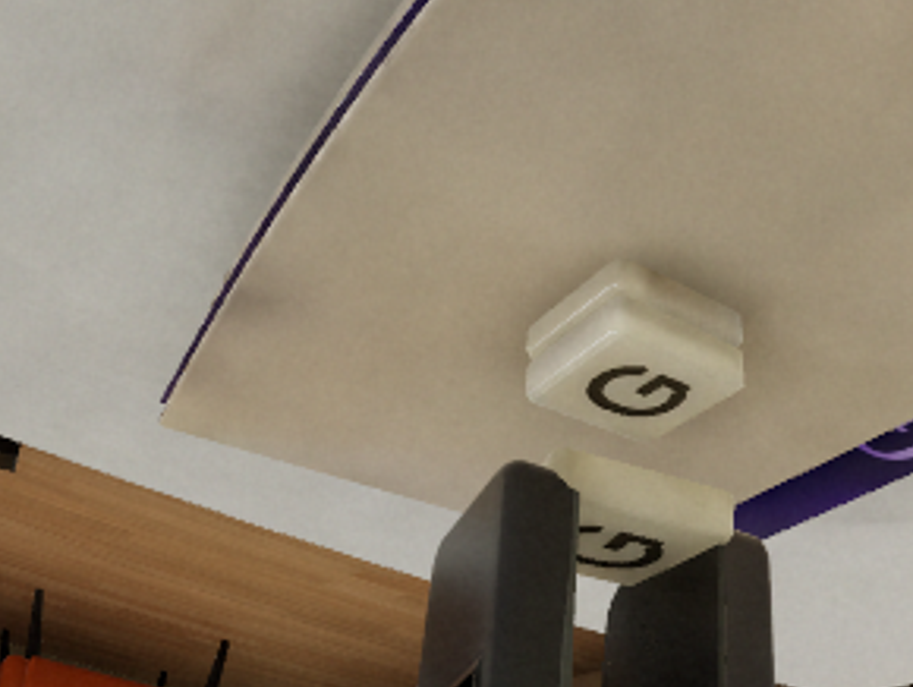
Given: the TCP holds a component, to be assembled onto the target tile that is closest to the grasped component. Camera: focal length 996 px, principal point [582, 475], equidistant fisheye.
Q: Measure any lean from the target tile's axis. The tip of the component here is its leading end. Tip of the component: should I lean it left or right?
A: Left.
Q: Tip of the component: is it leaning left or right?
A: Right.
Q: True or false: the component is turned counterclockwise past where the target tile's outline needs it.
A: True
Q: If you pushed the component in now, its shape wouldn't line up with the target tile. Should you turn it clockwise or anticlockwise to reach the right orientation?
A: Turn it clockwise.
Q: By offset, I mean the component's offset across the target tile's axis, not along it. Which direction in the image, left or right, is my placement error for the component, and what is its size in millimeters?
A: Left, 2.3 mm
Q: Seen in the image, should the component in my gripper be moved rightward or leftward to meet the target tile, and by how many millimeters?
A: Rightward, 2.3 mm
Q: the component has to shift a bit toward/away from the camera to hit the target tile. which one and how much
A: away, 6.6 mm
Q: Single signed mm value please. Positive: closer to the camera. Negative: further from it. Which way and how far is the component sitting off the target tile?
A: 6.6
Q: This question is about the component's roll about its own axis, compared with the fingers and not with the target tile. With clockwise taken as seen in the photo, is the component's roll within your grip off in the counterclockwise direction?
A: Yes
